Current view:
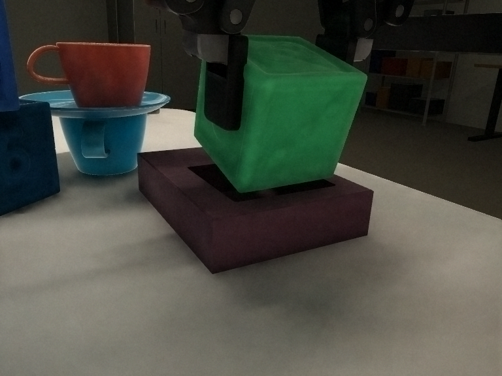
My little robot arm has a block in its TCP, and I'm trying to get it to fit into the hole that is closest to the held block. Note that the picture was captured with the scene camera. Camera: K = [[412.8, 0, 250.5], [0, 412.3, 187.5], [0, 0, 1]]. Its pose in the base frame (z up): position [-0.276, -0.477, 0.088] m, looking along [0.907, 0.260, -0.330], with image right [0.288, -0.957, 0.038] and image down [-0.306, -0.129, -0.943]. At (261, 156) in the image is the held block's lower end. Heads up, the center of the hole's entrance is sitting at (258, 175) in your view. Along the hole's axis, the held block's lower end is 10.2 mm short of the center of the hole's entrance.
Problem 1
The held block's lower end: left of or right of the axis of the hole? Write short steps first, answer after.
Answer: Bottom at (261, 156), hole at (258, 175)
Gap along the axis ≈ 10.2 mm
Pushed straight in, it lands at (260, 175)
Its miss has a component of 1.6 px right
Scale that way ≈ 1.94 px/mm
Offset = 1.6 / 1.94 = 0.8 mm
Answer: right
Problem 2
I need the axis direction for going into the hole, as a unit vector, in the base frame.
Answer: [0.00, 0.00, -1.00]
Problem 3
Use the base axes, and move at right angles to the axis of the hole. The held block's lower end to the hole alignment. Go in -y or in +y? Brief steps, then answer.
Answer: Move right ≈ -0.9 mm, along [0.26, -0.97, 0.00]
Move away from the camera ≈ 0.0 mm, along [0.97, 0.26, 0.00]
y: -0.9 × -0.97 + 0.0 × 0.26 = 0.9 mm
Answer: +y
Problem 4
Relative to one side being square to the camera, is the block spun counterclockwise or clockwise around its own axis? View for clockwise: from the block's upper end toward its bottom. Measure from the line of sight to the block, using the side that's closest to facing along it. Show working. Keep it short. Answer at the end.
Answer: Across its bottom, its midline runs from (213, 163) to (303, 151)
Square to the camera, that would run from (209, 146) to (312, 167)
So it's rolled about 36° counterclockwise
Answer: counterclockwise
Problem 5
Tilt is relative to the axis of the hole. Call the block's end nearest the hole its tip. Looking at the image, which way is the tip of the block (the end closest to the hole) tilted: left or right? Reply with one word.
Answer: left
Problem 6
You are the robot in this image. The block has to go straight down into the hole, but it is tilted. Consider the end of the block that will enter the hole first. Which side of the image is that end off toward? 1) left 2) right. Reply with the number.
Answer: 1
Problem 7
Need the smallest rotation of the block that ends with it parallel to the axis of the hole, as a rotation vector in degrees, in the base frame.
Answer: [-12, 12, 0]
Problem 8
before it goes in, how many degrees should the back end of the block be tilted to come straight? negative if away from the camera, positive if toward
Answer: -15°
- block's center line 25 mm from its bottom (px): (270, 111)
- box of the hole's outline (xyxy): [186, 156, 338, 202]
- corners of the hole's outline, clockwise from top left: (186, 167), (275, 156), (338, 185), (234, 202)
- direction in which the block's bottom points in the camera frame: [-0.17, 0.81, 0.56]
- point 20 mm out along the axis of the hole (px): (260, 137)
